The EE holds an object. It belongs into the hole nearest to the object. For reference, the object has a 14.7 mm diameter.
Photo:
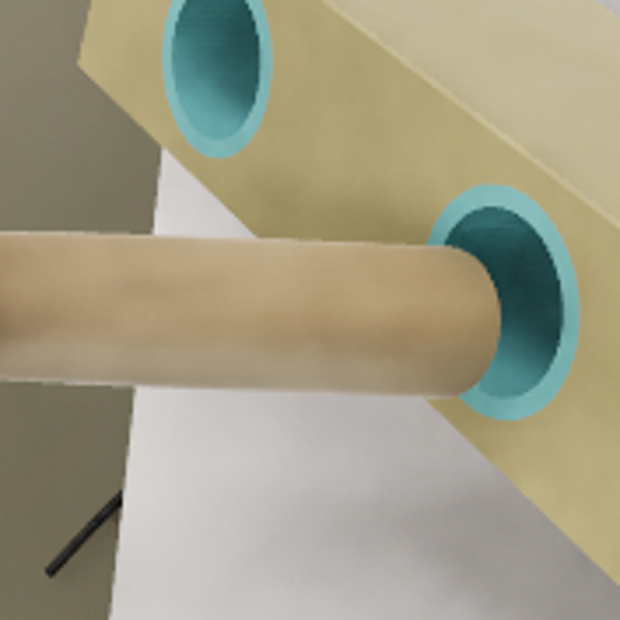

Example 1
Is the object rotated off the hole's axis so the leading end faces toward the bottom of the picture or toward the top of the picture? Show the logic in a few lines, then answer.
Leading end at [443, 322]
30 mm back along its center line: [198, 313]
If it were straight, that would be at [178, 351]
The difference has a component of 35.8 px toward the top of the picture
At about 11.01 px/mm, that's 35.8 / 11.01 = 3.3 mm
Its tail end leans asin(3.3 / 30) = 6° that way, so its leading end points toward the bottom of the picture
=> down

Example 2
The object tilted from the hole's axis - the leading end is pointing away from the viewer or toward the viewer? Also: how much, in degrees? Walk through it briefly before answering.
Leading end at [443, 322]
30 mm back along its center line: [198, 313]
If it were straight, that would be at [178, 351]
The difference has a component of 20.6 px toward the viewer
At about 5.87 px/mm, that's 20.6 / 5.87 = 3.5 mm
Its tail end leans asin(3.5 / 30) = 7° that way, so its leading end points away from the viewer
=> away, 7 degrees

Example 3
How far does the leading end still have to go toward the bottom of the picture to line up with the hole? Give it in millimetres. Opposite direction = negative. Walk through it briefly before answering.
Leading end at [443, 322], hole at [495, 302]
Gap along the axis ≈ 5.6 mm
Pushed straight in, it lands at [489, 317]
Its miss has a component of 14.1 px toward the bottom of the picture
Scale that way ≈ 10.24 px/mm
Offset = 14.1 / 10.24 = 1.4 mm
=> -1.4

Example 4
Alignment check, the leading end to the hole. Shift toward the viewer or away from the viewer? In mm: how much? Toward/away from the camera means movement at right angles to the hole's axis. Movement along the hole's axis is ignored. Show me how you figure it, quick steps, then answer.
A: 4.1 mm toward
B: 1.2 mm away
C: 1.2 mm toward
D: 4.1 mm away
Leading end at [443, 322], hole at [495, 302]
Gap along the axis ≈ 5.6 mm
Pushed straight in, it lands at [489, 317]
Its miss has a component of 7.9 px away from the viewer
Scale that way ≈ 6.78 px/mm
Offset = 7.9 / 6.78 = 1.2 mm
=> C
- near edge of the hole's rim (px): [562, 295]
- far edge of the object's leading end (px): [389, 327]
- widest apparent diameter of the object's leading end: 152 px
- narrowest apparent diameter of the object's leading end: 110 px
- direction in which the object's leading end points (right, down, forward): [0.87, 0.04, 0.49]
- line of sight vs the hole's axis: 50 degrees
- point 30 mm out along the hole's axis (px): [235, 330]
